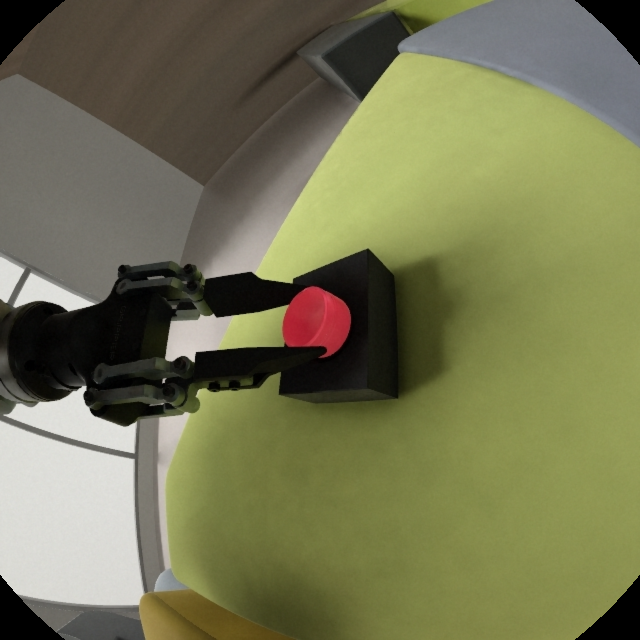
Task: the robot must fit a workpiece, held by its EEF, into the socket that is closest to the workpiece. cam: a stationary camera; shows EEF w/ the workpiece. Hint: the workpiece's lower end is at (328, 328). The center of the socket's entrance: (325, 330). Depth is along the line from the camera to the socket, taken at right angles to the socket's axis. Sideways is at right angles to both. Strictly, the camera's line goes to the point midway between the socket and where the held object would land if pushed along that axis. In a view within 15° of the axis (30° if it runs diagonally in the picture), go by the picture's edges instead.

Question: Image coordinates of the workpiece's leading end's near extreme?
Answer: (348, 339)
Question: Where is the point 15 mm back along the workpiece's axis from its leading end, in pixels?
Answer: (307, 319)
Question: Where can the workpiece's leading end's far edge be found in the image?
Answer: (312, 319)
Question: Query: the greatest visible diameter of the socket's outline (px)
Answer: 67 px
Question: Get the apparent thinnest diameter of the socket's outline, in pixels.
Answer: 48 px
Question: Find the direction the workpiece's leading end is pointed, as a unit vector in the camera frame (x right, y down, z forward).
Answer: [0.70, 0.32, 0.64]
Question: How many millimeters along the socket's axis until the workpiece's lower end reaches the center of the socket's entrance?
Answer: 1 mm
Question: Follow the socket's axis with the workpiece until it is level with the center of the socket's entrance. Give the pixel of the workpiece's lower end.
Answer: (330, 329)
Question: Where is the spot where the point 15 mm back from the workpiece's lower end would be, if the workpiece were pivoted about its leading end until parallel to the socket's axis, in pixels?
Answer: (309, 317)
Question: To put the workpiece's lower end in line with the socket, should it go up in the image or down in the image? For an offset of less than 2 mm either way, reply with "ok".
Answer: ok
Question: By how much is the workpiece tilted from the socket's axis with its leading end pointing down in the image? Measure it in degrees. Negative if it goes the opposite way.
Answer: -4
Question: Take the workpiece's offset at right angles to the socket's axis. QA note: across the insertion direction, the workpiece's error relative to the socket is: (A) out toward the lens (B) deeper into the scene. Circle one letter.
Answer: A
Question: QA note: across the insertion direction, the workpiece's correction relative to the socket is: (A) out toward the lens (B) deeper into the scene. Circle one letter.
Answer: B
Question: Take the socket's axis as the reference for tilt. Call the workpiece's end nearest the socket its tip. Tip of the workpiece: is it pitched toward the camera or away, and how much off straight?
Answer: Toward, 3°
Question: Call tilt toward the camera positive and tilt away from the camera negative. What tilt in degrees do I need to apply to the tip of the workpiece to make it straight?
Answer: -3°
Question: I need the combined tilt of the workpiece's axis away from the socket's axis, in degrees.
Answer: 5°
